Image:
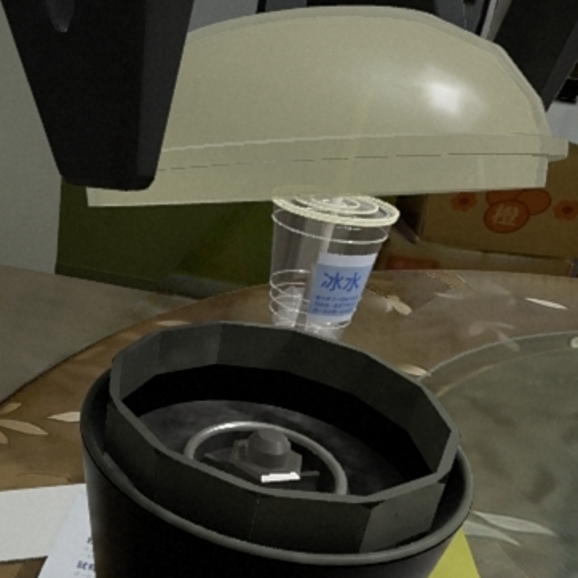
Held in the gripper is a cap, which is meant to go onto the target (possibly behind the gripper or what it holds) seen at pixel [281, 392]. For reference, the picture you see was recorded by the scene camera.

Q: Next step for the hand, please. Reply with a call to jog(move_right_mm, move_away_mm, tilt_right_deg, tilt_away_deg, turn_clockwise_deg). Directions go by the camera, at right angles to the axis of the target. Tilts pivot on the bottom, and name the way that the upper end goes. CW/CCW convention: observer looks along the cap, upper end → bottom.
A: jog(2.6, 3.5, 12, -13, 0)
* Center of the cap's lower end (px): (302, 197)
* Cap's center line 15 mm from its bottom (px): (302, 73)
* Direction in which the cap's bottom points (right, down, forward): [0.04, 0.98, 0.18]
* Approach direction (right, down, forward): [-0.12, 0.90, 0.42]
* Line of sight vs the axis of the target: 63 deg
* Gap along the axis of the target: 29.6 mm
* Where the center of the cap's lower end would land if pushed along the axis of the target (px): (261, 399)
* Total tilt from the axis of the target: 17 deg
